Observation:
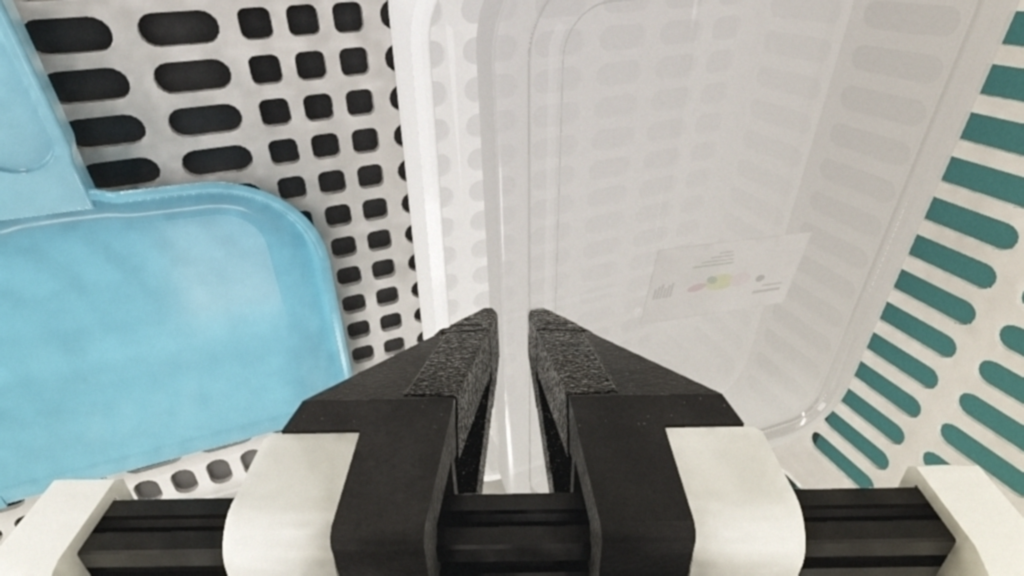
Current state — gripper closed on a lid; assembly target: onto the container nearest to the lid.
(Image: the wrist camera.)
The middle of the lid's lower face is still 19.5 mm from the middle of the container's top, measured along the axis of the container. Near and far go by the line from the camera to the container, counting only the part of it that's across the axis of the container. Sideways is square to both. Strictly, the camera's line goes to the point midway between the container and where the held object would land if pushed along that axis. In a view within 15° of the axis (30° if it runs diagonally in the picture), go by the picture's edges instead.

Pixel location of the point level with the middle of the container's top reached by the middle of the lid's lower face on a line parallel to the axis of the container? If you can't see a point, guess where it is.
(673, 234)
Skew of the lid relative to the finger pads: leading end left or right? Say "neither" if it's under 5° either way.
left
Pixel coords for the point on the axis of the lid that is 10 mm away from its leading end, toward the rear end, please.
(727, 277)
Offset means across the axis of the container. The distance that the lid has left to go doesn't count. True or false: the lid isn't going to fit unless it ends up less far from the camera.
True
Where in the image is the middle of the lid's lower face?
(709, 261)
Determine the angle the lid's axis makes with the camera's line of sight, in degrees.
49.3
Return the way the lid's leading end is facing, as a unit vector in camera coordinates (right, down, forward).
[-0.32, -0.55, 0.77]
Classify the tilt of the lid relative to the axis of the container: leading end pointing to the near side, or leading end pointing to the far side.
far side
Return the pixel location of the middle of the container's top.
(633, 251)
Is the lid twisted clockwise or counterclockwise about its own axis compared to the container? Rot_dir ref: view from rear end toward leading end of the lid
counterclockwise
